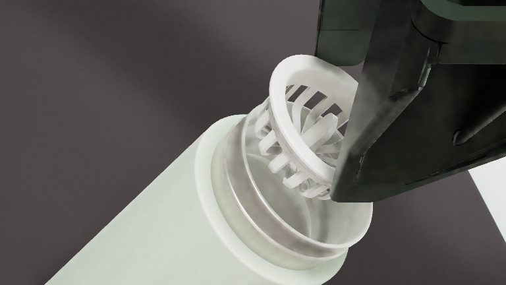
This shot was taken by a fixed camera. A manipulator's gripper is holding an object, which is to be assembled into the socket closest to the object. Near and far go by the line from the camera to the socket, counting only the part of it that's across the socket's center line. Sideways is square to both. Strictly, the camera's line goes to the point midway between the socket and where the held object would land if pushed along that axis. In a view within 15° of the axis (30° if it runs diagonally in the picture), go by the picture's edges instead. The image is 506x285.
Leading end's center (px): (296, 151)
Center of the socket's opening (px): (310, 170)
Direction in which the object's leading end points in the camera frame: [-0.58, 0.50, 0.64]
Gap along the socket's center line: 9.3 mm
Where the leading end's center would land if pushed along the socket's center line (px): (276, 168)
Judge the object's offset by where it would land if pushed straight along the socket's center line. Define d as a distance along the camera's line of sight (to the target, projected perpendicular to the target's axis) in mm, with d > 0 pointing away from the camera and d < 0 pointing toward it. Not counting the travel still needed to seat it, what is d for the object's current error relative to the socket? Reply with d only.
-11.8
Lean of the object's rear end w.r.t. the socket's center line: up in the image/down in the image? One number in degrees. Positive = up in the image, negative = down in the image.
0
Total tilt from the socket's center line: 0°
